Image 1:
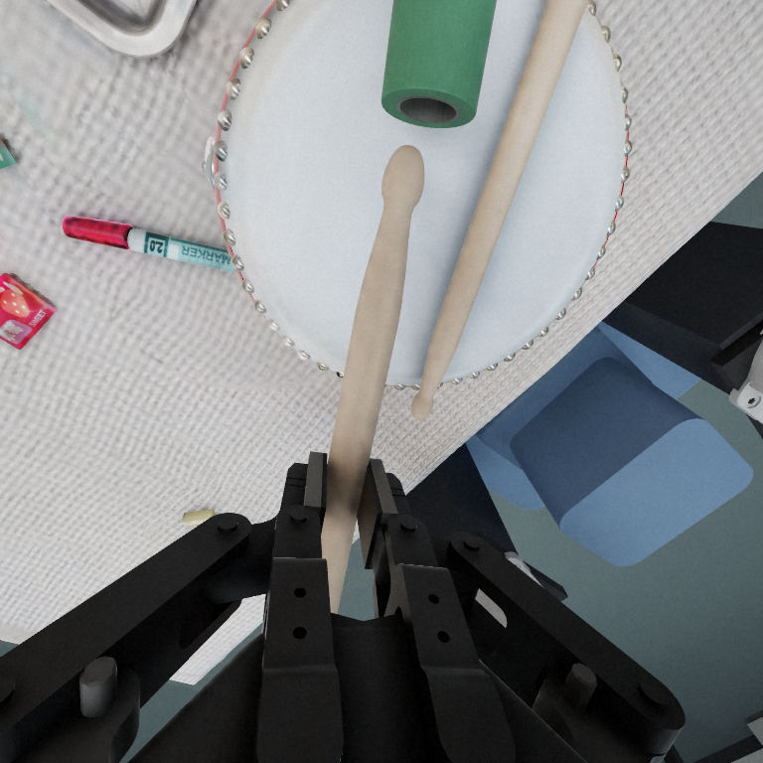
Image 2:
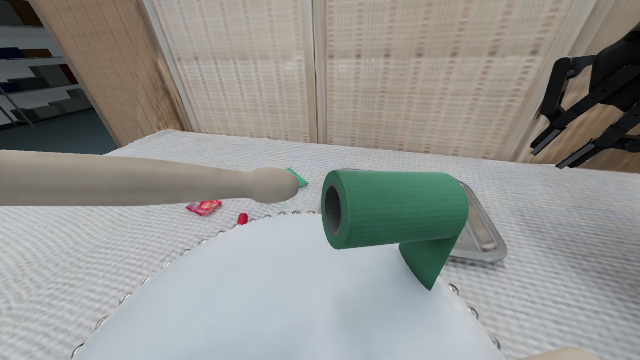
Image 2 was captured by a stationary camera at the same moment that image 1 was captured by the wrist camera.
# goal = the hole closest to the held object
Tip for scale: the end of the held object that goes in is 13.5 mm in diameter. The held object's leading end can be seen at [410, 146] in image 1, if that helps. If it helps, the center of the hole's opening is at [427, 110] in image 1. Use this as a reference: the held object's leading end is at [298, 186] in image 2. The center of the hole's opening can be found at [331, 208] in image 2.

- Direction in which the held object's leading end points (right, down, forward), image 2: [0.97, 0.03, 0.24]
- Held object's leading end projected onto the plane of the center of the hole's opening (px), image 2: [331, 185]
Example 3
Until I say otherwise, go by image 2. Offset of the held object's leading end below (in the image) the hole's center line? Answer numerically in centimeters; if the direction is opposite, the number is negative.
-0.9
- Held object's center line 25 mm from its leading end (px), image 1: [393, 230]
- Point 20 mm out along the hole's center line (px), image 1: [417, 178]
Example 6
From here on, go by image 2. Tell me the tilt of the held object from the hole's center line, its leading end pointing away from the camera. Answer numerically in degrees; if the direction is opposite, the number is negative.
-2.2
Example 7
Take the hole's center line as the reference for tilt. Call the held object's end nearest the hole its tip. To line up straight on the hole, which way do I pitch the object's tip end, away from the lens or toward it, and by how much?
Away from the lens, 2.2°
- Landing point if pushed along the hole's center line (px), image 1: [417, 97]
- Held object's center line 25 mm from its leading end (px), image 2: [227, 184]
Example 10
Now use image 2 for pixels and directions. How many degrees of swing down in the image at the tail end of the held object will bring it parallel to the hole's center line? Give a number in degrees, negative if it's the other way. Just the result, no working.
+2.3
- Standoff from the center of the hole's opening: 1.3 cm
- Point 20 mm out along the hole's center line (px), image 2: [280, 211]
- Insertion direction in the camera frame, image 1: [0.14, -0.95, -0.28]
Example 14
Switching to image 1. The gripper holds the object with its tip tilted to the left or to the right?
The tip is tilted to the right.
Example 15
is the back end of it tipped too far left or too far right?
left
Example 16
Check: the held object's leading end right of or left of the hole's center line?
Left
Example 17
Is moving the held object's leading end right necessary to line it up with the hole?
Yes
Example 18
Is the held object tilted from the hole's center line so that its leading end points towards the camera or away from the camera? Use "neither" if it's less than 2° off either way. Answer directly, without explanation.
neither
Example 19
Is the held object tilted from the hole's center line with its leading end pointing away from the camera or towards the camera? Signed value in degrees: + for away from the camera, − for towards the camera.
+1.0
